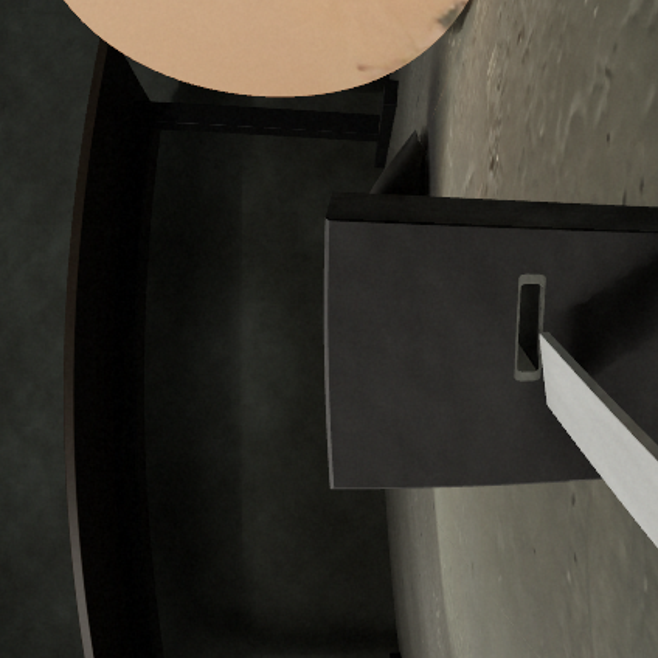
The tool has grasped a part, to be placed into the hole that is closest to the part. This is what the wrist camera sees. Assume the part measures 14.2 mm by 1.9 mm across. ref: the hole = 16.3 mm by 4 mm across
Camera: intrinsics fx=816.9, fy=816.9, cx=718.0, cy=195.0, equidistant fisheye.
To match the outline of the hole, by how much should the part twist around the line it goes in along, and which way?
Clockwise, 9°.
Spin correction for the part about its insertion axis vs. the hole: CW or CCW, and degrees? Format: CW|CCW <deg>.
CW 9
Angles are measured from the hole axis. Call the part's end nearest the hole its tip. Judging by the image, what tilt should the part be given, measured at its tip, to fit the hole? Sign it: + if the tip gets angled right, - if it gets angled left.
2°
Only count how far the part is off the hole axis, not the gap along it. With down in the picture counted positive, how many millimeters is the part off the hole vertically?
7.4 mm
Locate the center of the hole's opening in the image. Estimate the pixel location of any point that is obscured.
(529,328)
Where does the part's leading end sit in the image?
(548,369)
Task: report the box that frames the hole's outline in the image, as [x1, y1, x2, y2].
[516, 283, 543, 371]
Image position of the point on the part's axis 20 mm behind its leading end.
(581,410)
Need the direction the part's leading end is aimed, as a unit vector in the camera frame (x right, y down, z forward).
[-0.45, -0.13, 0.88]
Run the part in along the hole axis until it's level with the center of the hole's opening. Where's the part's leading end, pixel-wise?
(545,365)
